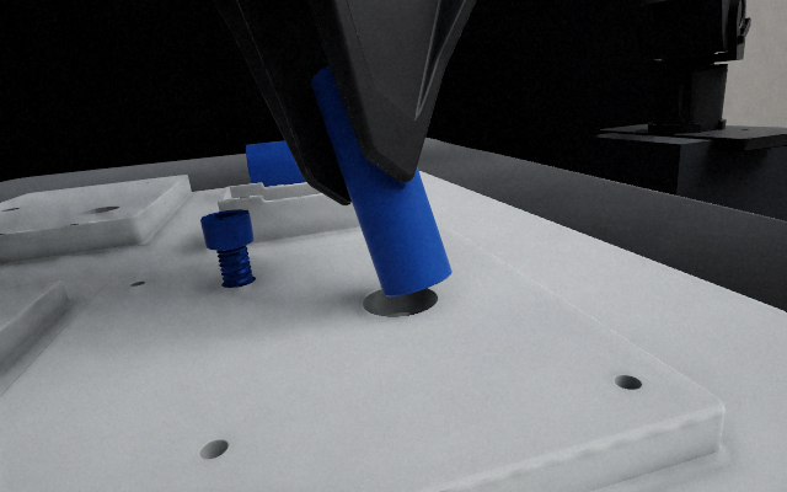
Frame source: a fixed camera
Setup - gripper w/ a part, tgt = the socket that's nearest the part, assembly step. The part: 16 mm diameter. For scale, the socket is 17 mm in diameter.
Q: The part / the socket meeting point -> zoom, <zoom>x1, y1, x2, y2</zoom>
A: <zoom>330, 140, 560, 370</zoom>
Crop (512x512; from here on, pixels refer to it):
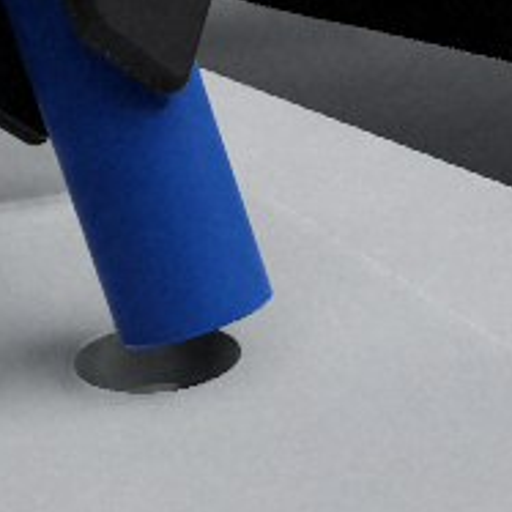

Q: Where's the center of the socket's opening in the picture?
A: (156, 354)

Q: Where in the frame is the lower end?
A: (198, 321)

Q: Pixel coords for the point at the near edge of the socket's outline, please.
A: (158, 391)

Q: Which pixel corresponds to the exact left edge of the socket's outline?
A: (74, 361)

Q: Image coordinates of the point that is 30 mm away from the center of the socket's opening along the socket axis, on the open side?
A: (130, 66)

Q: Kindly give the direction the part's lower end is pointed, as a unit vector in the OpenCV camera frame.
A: [0.32, 0.94, 0.08]

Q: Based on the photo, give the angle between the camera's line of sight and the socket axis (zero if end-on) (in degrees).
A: 66 degrees

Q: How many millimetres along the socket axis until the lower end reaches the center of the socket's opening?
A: 4.5 mm

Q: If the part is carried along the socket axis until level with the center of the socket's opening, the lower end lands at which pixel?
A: (201, 362)

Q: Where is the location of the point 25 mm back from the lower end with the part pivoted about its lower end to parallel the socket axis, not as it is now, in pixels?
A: (178, 71)

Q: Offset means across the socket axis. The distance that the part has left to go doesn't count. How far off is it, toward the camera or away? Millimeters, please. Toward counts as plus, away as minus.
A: +2.8 mm

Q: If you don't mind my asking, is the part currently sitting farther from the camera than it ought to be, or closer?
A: closer

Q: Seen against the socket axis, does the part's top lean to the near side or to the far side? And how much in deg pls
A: Far side, 12 degrees

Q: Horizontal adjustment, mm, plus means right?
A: -4.5 mm

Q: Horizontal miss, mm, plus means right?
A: 4.5 mm

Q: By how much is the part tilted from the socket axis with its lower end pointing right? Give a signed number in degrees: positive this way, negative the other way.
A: 14

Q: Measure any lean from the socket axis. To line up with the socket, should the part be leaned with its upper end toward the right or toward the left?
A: Its upper end should be leaned toward the right.
